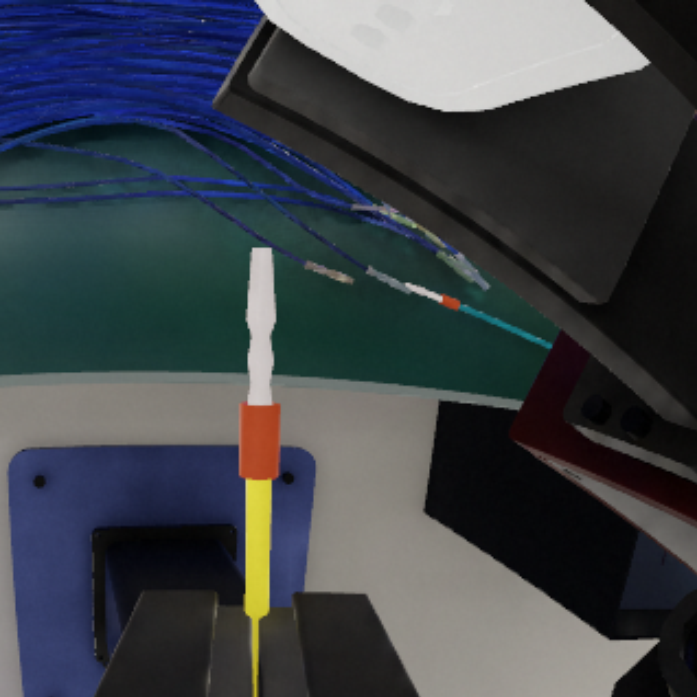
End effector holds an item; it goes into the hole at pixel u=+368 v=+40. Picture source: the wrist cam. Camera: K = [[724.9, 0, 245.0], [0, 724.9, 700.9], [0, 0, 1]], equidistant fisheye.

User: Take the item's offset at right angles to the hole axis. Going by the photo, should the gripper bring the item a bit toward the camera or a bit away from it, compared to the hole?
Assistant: A bit toward the camera, 6.9 mm.
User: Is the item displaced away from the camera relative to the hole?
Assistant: Yes
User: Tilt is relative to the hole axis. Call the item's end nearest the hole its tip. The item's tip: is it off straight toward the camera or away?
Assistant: Toward, by 5°.
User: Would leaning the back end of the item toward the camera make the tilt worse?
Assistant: No
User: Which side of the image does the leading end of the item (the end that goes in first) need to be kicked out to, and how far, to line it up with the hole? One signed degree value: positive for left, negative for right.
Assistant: -25°
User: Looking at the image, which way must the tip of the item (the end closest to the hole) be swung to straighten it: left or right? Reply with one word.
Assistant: right
